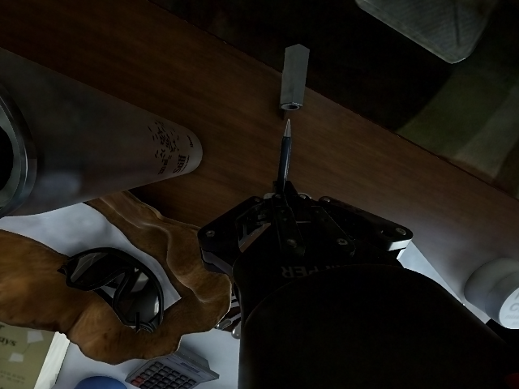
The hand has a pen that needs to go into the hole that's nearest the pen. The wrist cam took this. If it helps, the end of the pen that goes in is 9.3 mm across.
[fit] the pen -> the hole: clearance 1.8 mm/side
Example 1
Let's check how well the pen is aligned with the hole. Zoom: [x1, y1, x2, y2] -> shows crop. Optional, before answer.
[230, 80, 330, 180]
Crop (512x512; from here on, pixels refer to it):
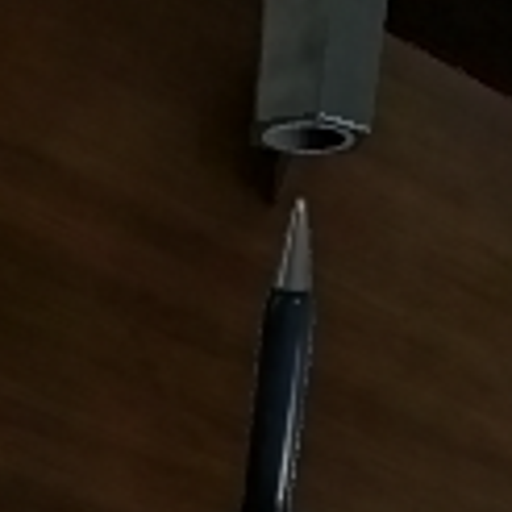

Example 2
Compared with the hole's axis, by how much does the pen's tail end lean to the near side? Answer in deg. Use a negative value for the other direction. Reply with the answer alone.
-14

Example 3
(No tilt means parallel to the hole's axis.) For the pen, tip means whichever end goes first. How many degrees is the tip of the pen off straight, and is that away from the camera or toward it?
14°, toward the camera

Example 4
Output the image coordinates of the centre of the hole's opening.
(307, 138)

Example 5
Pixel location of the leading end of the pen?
(301, 195)

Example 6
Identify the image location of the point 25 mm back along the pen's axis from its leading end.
(285, 343)

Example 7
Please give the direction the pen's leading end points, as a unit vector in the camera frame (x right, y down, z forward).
[0.03, -0.88, -0.48]

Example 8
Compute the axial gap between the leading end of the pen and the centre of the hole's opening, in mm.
9 mm

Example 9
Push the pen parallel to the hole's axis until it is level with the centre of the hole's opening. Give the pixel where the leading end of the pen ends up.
(308, 135)

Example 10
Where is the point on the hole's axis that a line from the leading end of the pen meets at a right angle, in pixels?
(301, 197)

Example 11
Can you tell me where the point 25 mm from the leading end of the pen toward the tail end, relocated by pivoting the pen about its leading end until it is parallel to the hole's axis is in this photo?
(284, 345)
